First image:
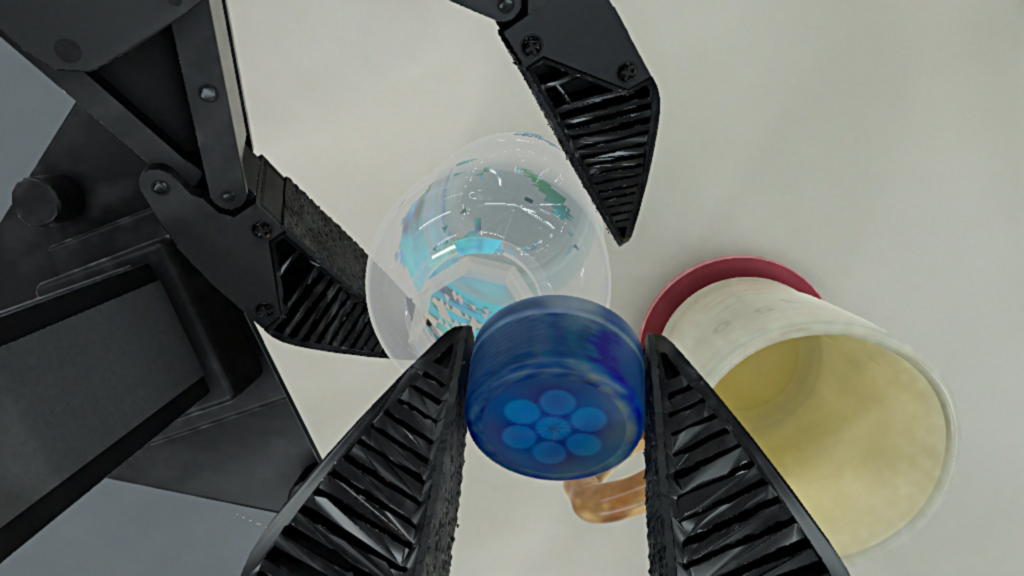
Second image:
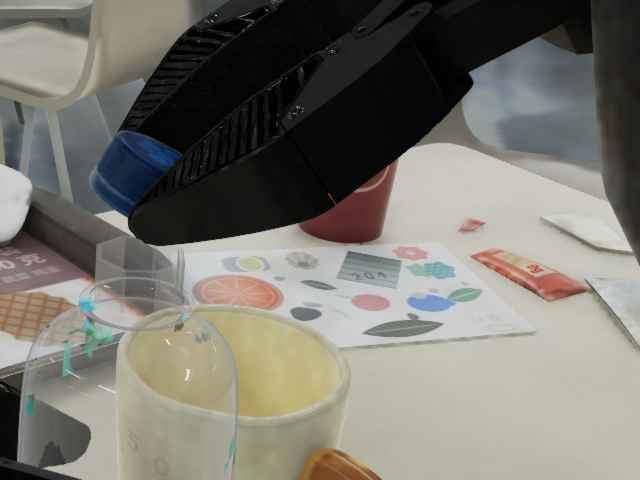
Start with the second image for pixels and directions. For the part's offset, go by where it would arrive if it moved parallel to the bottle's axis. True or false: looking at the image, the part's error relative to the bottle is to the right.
False
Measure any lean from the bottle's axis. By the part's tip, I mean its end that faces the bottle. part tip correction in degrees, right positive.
25
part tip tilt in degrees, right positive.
-25
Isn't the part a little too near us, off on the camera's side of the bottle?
No
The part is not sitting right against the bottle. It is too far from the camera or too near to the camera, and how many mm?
Too far from the camera, by 16.4 mm.
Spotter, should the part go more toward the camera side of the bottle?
Yes
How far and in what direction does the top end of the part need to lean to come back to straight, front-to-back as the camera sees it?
4° toward the camera
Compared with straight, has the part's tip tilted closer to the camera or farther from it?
Closer to the camera.
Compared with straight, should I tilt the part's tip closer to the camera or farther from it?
Farther from the camera.
